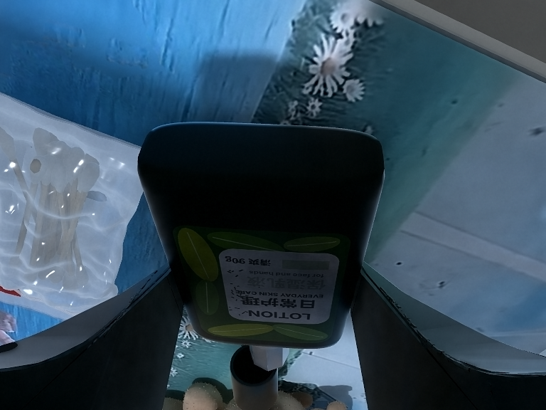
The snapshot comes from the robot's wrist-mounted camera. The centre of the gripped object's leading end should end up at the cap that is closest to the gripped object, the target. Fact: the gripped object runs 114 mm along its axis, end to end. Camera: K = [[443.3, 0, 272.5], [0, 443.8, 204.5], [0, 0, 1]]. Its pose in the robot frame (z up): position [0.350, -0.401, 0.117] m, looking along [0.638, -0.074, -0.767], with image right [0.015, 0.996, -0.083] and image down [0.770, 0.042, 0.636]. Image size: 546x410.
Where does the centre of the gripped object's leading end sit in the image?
(269, 351)

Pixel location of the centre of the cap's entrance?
(253, 363)

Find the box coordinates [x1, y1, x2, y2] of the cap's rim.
[233, 345, 274, 383]

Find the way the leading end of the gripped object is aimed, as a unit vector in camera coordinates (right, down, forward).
[0.01, 0.66, 0.75]

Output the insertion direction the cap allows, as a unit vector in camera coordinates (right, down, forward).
[0.01, 0.77, 0.64]

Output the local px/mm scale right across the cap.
2.3

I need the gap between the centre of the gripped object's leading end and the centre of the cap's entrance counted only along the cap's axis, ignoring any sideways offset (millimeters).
9 mm

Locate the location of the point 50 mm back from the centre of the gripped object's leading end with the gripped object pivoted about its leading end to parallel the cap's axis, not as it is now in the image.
(267, 272)

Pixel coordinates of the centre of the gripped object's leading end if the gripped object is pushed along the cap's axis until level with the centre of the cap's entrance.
(269, 363)

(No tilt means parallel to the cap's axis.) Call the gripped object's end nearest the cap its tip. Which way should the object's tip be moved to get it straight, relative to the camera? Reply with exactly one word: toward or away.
toward

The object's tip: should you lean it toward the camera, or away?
toward

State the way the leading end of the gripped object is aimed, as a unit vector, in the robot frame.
[0.99, -0.02, -0.16]

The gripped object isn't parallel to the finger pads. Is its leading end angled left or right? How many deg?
0°

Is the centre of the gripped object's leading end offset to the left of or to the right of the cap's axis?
right

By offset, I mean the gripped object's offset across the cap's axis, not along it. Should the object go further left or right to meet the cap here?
left

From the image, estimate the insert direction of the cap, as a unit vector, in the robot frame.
[1.00, 0.00, 0.00]

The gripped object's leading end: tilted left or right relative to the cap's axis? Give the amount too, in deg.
right, 1°

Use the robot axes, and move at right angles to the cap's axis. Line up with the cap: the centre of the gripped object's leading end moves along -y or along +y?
-y
